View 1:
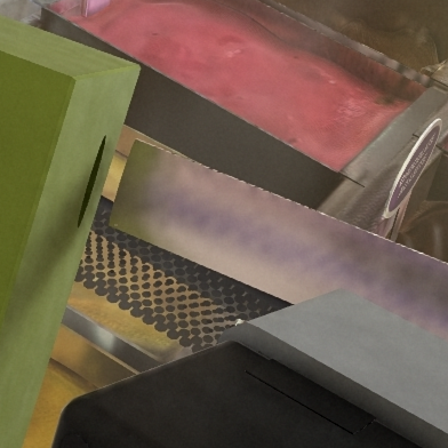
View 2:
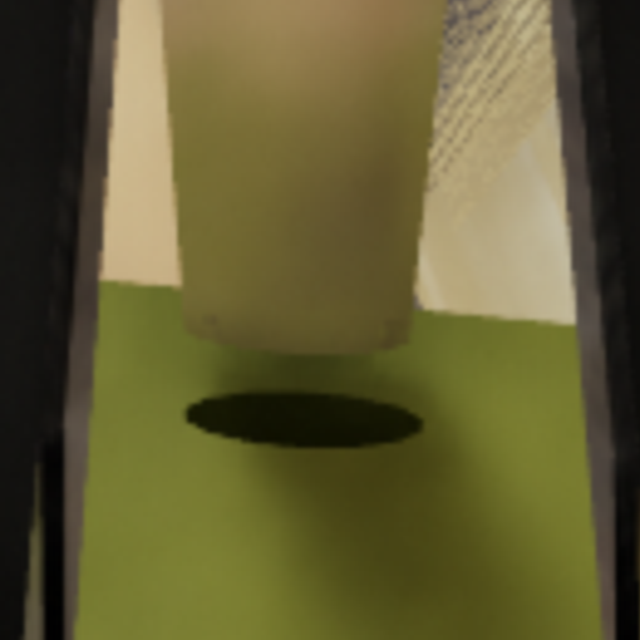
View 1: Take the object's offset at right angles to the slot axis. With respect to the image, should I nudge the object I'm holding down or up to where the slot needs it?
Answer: down
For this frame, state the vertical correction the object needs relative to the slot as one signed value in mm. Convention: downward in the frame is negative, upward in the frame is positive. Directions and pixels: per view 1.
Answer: -1.9 mm
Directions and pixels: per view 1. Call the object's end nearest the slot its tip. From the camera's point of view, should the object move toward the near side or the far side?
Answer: Toward the near side.
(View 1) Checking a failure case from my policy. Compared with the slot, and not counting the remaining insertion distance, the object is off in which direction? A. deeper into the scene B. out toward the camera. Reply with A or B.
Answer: A
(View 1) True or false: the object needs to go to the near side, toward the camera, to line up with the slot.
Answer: True
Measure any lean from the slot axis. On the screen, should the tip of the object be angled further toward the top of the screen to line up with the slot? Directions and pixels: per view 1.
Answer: No
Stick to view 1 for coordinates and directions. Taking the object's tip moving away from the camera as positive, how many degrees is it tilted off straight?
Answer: 5°
